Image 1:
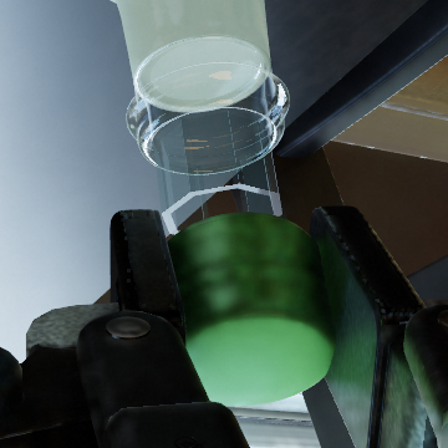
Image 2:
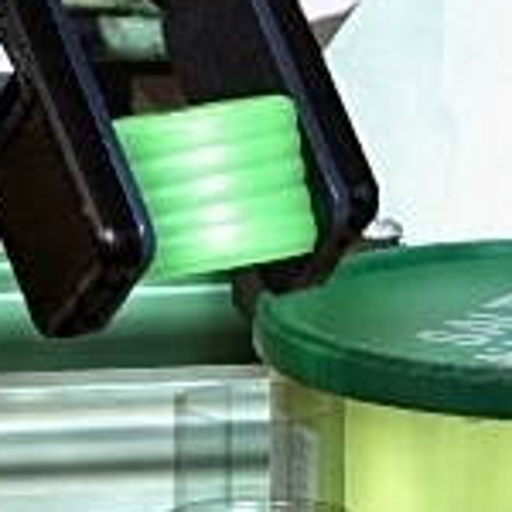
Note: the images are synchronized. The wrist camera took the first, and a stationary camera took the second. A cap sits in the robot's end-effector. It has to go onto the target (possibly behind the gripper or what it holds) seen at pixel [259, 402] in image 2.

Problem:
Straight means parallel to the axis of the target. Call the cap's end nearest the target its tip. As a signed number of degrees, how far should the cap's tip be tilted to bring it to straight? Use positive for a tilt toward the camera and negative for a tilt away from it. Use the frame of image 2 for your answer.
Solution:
-11°
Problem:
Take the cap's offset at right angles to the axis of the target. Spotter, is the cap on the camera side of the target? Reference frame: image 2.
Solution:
No
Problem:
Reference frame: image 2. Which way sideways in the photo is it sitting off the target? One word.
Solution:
left
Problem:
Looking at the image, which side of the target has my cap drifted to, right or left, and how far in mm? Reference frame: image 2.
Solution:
Left, 5.9 mm
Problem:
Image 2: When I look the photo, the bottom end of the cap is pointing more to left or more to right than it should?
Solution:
right
